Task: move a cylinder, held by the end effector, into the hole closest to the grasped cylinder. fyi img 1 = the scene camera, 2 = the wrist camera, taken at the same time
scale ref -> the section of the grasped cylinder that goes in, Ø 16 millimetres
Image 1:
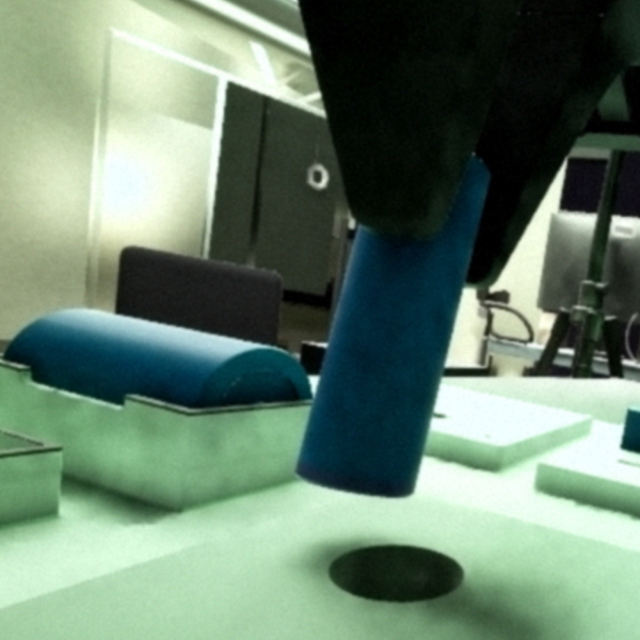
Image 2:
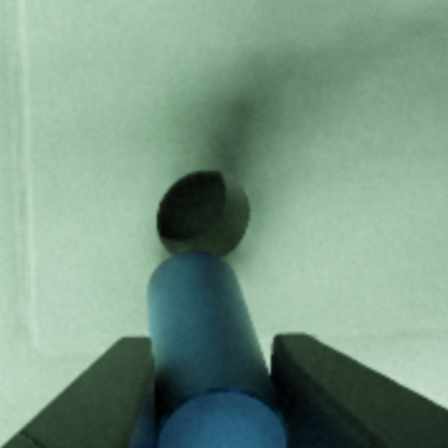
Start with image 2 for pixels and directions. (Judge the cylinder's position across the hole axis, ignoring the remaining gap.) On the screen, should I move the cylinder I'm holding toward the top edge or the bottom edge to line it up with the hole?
top

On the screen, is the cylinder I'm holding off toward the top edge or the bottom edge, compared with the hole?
bottom

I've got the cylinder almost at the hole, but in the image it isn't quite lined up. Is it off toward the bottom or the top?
bottom

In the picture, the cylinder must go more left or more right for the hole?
More right

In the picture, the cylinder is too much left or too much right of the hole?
Too much left

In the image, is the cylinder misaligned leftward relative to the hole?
Yes

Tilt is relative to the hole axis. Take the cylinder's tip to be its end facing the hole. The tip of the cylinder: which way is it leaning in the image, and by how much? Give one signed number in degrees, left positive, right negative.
-12°
